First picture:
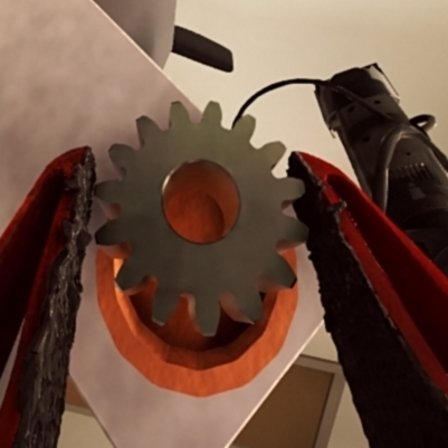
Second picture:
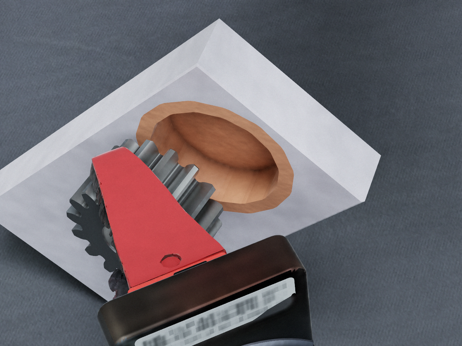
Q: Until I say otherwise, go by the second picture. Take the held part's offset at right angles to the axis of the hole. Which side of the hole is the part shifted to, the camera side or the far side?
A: The far side, 5 mm.
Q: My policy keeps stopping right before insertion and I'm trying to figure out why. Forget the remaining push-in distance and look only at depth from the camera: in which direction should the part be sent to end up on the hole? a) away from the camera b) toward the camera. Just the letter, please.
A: b
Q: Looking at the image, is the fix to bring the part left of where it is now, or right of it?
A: The fix is to bring it right.
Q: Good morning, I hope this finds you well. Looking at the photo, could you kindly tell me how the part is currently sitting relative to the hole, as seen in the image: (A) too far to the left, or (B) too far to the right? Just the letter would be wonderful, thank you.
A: A
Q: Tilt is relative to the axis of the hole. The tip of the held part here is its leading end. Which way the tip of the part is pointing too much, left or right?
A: It points too much to the right.
